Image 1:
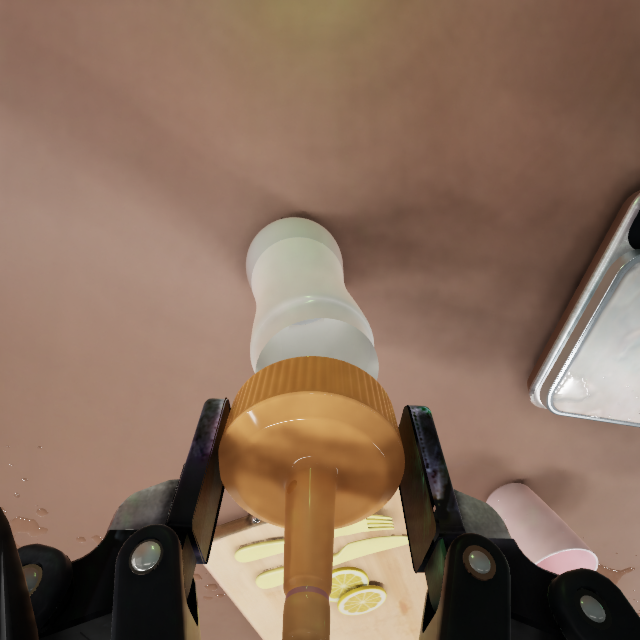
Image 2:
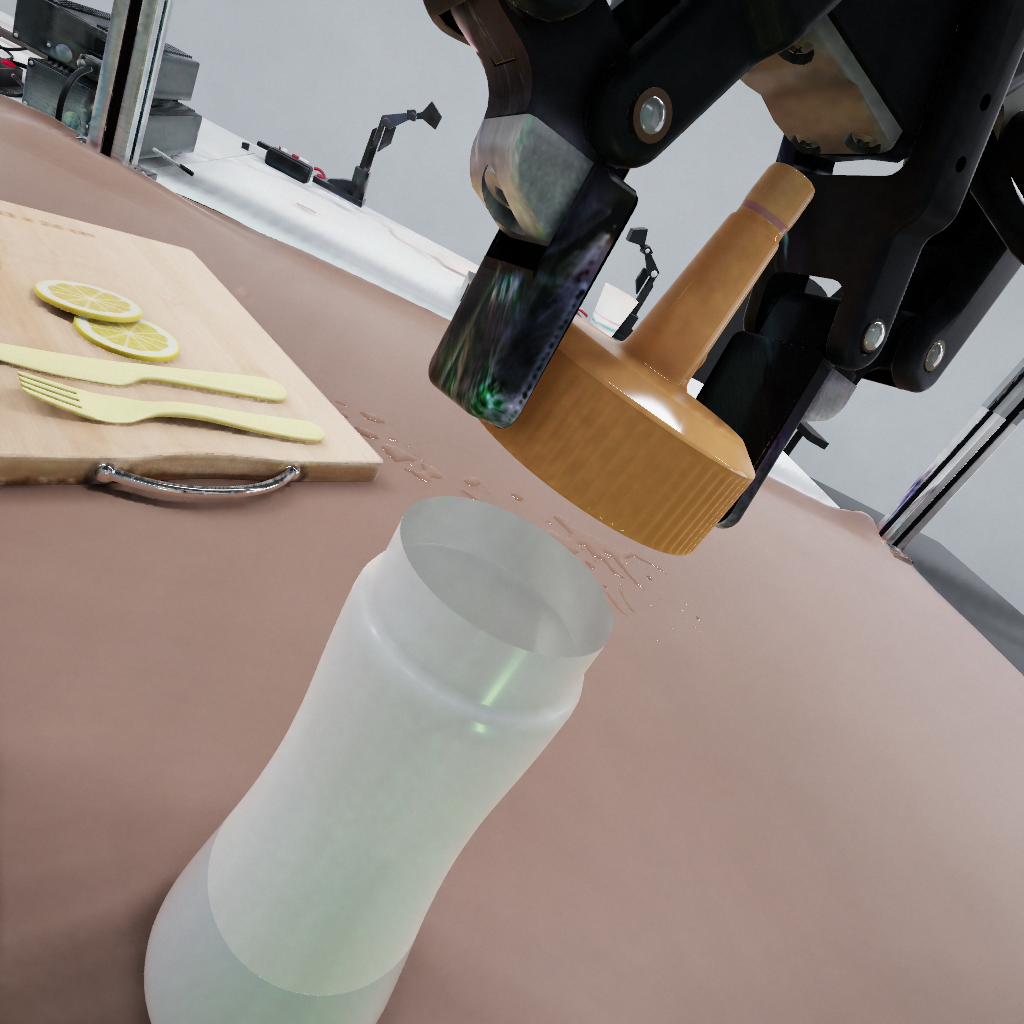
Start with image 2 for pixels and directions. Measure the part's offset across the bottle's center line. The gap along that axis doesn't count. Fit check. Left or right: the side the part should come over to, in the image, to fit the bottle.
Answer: Left

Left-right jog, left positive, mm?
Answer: 0.8 mm

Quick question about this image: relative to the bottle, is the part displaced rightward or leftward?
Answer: It's displaced rightward.

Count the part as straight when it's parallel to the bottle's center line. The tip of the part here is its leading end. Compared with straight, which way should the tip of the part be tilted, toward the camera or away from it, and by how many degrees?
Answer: Away from the camera, 5.3°

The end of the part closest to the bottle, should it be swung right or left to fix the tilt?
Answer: It should be swung right.

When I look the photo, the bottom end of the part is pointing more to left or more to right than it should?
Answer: left

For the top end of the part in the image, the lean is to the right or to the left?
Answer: right

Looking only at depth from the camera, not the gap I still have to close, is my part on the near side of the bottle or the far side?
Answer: It's on the far side.

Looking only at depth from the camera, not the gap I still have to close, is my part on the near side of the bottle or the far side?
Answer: It's on the far side.

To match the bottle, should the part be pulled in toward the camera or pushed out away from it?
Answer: Pulled in
